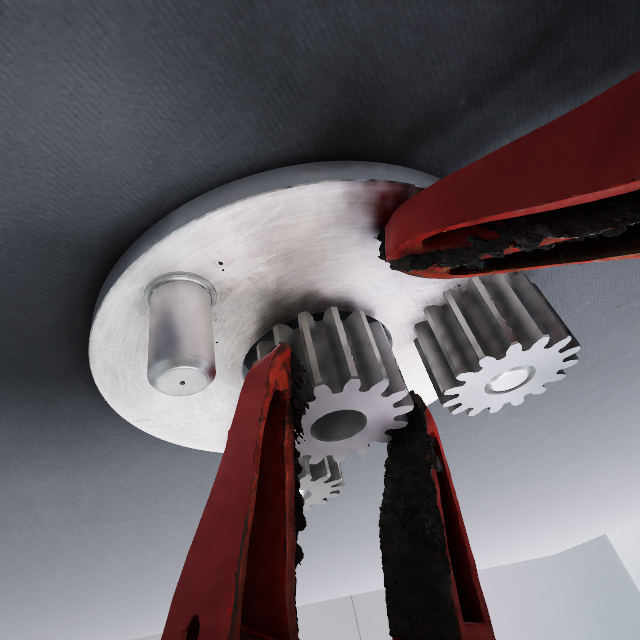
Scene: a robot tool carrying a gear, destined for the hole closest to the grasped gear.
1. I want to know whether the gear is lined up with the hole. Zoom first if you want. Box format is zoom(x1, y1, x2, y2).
zoom(160, 140, 490, 470)
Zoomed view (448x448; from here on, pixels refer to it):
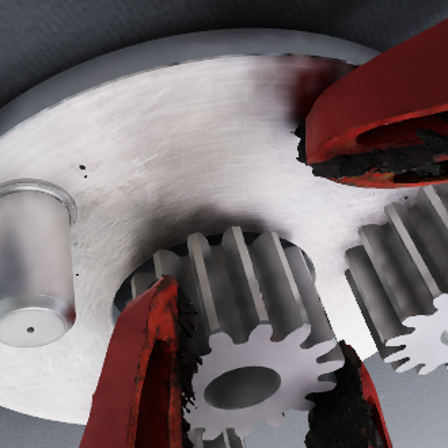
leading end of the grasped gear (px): (219, 292)
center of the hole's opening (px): (215, 302)
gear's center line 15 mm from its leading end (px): (232, 346)
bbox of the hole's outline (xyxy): [112, 233, 313, 355]
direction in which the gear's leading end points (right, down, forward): [-0.19, -0.70, 0.69]
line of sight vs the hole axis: 57°
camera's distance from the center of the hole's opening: 14.7 cm
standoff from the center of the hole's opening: 4.4 mm
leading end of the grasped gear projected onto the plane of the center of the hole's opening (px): (215, 277)
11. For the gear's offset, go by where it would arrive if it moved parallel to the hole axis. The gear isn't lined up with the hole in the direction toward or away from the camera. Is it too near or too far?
Too near
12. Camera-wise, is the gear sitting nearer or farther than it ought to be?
nearer
